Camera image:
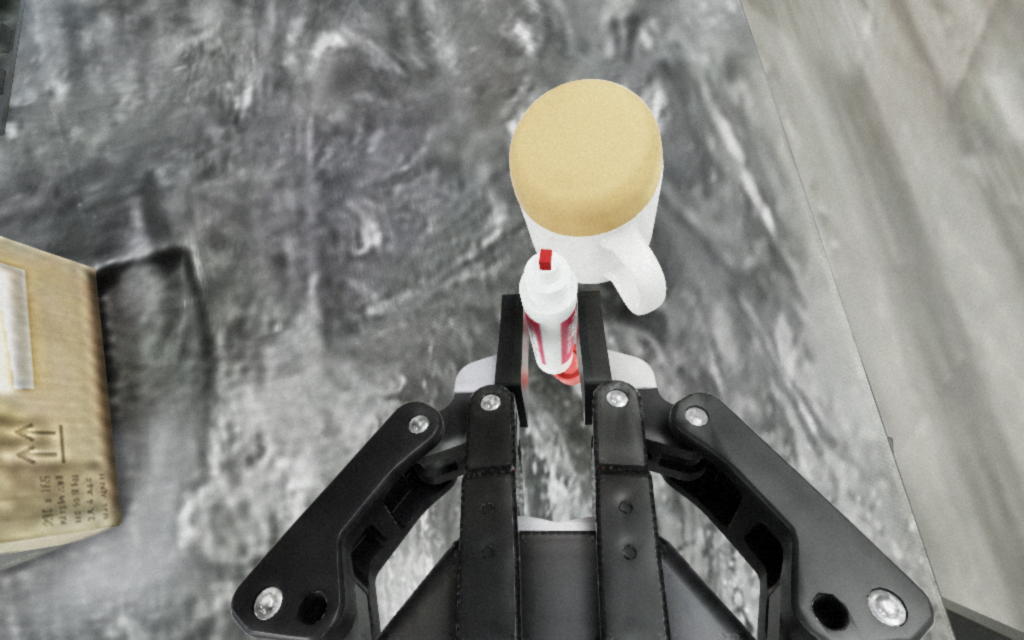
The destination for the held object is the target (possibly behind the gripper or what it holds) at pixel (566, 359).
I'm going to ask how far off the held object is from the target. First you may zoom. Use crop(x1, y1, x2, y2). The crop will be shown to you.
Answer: crop(510, 300, 610, 400)
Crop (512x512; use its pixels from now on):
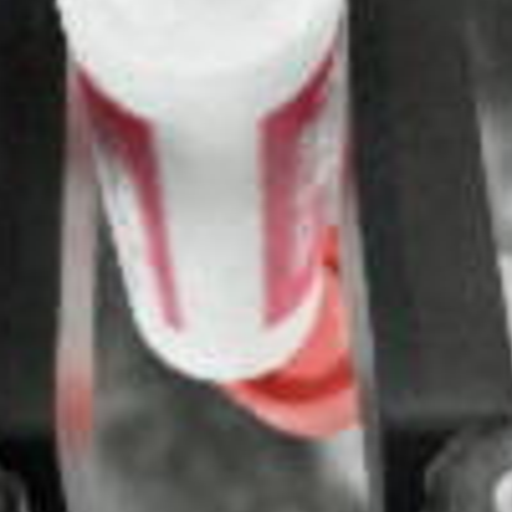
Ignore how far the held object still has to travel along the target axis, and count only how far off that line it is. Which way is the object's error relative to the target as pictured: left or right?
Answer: Left
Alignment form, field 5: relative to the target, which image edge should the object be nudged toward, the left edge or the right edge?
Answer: Right edge
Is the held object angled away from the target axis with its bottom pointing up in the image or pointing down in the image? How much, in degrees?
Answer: 2.7° down
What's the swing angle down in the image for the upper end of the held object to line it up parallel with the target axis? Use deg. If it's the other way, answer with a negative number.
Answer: 2.7
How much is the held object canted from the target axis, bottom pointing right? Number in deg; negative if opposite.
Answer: -5.4
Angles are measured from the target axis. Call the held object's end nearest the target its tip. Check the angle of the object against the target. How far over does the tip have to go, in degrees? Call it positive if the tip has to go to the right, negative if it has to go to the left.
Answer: +5.4°
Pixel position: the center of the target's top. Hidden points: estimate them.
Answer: [290, 306]
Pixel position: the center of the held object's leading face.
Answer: [225, 290]
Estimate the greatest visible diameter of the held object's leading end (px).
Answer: 188
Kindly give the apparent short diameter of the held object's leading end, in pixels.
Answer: 182
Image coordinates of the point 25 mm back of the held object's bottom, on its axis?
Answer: [219, 222]
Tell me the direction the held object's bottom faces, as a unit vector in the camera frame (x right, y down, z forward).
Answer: [0.10, 0.29, 0.95]
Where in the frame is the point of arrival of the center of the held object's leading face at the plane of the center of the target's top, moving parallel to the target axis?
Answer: [226, 292]
